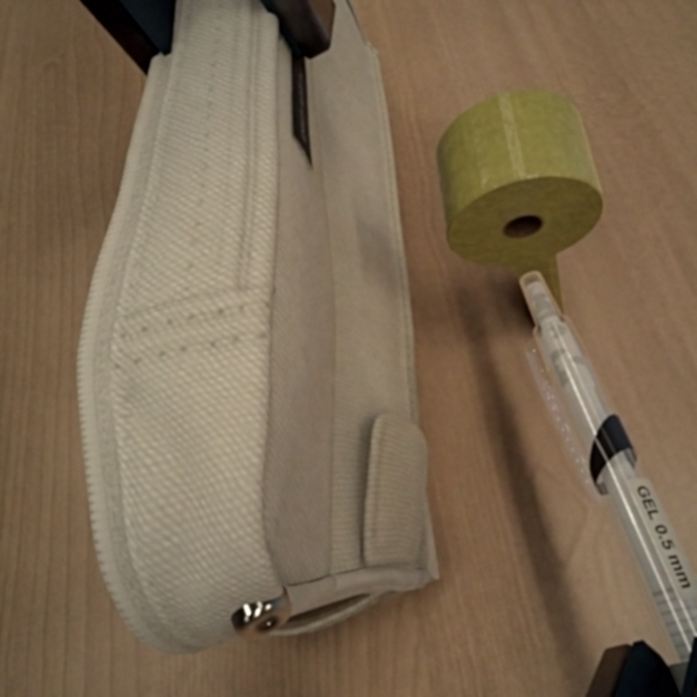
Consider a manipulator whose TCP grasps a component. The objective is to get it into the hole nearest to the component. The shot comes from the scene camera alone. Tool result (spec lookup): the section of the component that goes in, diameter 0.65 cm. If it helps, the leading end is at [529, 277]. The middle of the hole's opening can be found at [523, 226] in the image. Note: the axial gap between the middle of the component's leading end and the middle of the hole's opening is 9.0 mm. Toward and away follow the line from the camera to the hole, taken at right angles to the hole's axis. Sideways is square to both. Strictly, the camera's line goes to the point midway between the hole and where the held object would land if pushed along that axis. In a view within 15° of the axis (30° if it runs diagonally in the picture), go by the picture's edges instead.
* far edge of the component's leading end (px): [531, 283]
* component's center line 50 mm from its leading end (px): [610, 455]
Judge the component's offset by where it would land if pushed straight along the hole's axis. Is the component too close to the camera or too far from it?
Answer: Too far
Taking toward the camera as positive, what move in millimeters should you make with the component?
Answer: 10 mm
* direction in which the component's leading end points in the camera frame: [-0.16, -0.82, 0.55]
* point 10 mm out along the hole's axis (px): [530, 261]
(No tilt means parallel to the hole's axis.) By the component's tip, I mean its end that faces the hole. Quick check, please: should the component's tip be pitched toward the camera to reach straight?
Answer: Yes
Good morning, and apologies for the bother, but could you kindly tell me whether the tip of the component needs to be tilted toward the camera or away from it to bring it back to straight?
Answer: Toward
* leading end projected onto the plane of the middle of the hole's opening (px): [523, 248]
